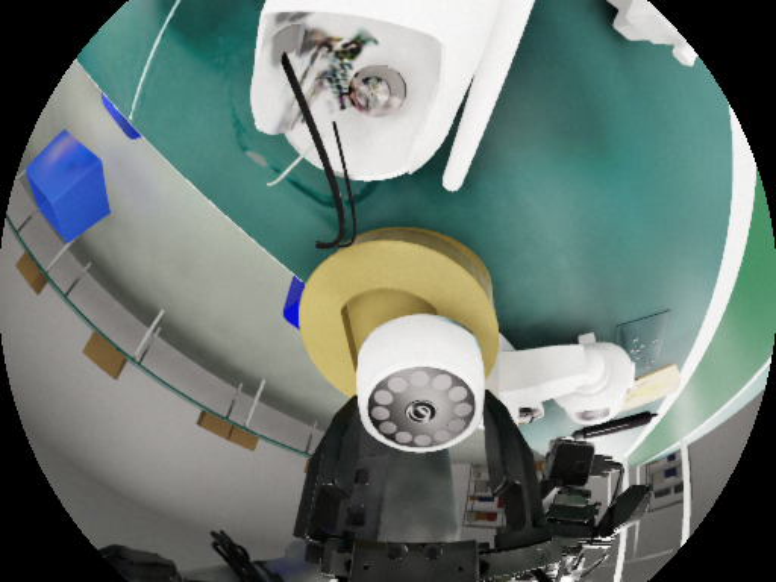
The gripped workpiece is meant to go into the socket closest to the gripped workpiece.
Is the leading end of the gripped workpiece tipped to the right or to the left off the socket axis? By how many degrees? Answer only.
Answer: left, 6°
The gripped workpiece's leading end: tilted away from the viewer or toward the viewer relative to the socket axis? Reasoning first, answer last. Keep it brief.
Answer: Leading end at [421, 380]
20 mm back along its center line: [421, 401]
If it were straight, that would be at [415, 405]
The difference has a component of 4.8 px toward the viewer
At about 1.29 px/mm, that's 4.8 / 1.29 = 3.7 mm
Its tail end leans asin(3.7 / 20) = 11° that way, so its leading end points away from the viewer
Answer: away
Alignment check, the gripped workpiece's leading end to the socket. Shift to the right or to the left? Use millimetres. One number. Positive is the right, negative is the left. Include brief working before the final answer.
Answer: Leading end at [421, 380], socket at [391, 345]
Gap along the axis ≈ 27.1 mm
Pushed straight in, it lands at [427, 353]
Its miss has a component of 36.5 px to the right
Scale that way ≈ 1.51 px/mm
Offset = 36.5 / 1.51 = 24.2 mm
Answer: -24.2
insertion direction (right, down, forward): [0.24, -0.39, 0.89]
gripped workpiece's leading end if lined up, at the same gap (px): [380, 371]
